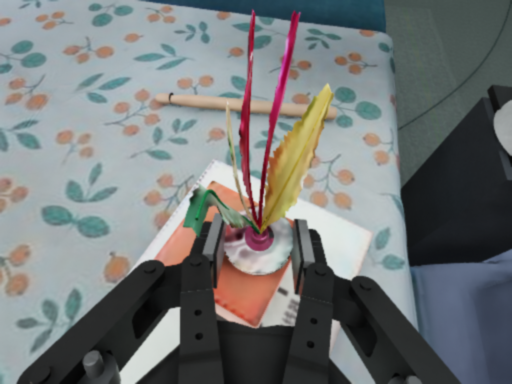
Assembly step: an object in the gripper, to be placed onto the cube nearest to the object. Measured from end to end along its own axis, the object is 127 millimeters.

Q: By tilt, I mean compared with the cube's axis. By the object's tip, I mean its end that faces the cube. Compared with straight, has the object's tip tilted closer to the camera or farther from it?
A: Farther from the camera.
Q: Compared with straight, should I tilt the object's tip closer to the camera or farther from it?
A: Closer to the camera.
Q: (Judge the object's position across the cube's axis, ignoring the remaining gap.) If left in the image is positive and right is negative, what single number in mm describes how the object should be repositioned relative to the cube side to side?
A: +17 mm
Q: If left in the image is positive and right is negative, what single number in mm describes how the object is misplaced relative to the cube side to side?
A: -17 mm
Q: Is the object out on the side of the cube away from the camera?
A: No
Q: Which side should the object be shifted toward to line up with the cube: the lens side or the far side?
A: the far side
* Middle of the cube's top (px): [231, 244]
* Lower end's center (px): [259, 243]
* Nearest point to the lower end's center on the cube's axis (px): [231, 240]
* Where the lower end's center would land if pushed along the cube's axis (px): [259, 246]
